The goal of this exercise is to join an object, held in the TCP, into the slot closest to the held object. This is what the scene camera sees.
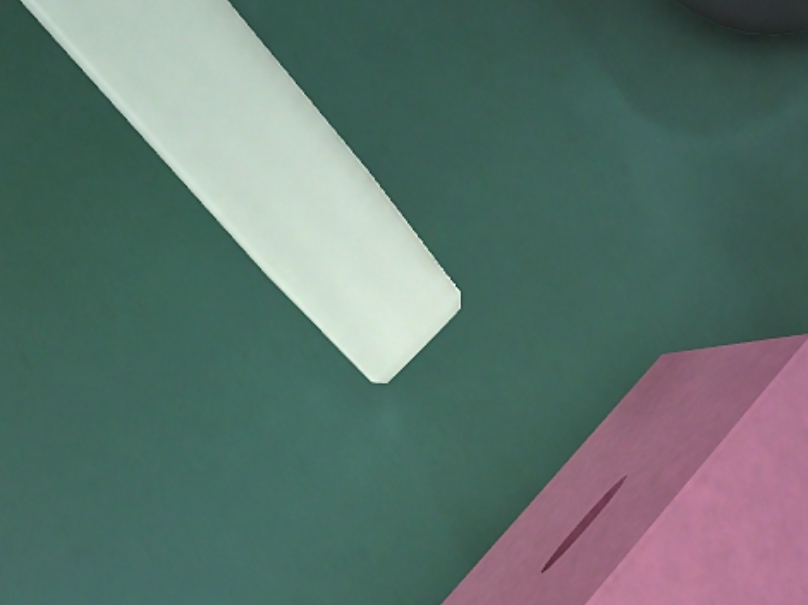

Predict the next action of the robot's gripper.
Tilt the object's tail end 2° left and 8° away from the camera, pivoting on its leading end. Shift the object 0.8 mm left and 1.4 mm away from the camera. Then slide it straight in.
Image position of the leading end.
x=424, y=345
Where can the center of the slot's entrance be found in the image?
x=584, y=523
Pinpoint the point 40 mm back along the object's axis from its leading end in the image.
x=197, y=83
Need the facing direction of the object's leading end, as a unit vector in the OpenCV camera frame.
[0.57, 0.68, 0.46]
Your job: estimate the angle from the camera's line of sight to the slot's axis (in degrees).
69°
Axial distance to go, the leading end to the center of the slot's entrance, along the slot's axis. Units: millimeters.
33.2 mm
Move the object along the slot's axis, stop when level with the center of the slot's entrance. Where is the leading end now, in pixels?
x=591, y=522
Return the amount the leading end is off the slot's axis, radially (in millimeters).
1.6 mm
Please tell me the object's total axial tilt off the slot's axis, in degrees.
9°
